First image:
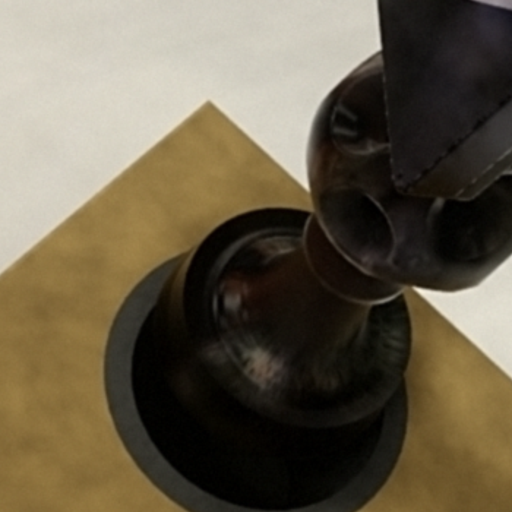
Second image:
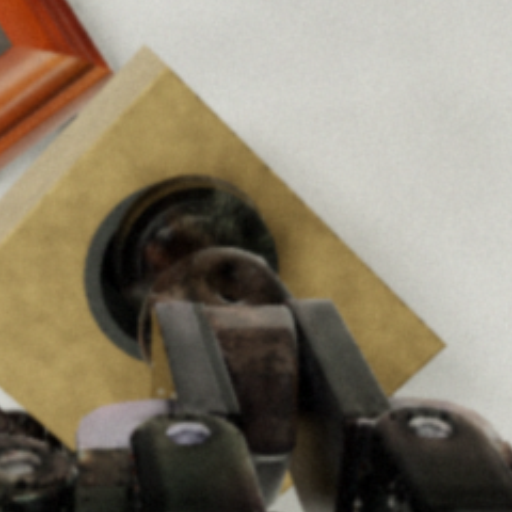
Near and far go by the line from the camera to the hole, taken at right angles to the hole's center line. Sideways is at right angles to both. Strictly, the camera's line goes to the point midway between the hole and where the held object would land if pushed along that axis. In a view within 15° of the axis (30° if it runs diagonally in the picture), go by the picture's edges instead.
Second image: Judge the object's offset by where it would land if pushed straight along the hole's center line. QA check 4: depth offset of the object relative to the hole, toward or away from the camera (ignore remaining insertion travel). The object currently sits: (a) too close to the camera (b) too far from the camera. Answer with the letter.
a
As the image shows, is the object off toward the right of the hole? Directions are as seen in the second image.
Yes
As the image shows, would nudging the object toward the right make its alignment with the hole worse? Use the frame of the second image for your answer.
Yes
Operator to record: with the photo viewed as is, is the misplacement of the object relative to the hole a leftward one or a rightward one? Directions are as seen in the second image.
Rightward
